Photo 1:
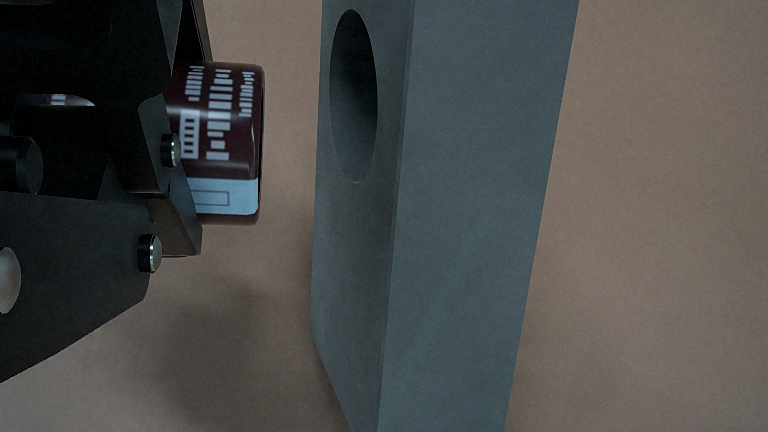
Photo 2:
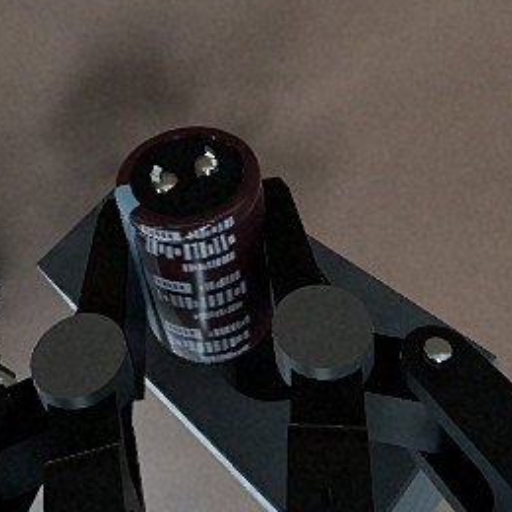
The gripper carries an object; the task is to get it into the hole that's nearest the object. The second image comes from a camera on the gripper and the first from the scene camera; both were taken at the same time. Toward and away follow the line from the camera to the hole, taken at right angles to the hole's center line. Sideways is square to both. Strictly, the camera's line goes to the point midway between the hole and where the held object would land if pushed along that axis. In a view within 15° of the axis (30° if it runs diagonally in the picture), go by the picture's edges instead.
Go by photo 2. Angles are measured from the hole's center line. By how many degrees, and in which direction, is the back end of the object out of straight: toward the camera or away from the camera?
3°, away from the camera
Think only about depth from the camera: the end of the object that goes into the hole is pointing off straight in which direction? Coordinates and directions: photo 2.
Toward the camera
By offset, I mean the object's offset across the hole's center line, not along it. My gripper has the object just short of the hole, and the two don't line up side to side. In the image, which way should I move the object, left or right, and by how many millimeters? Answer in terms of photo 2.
Right, 11.2 mm
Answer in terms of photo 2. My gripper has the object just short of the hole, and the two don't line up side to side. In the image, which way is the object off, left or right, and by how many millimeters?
Left, 11.2 mm
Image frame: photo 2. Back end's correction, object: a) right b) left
b
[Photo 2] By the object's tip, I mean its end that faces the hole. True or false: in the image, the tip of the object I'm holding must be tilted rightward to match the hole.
True
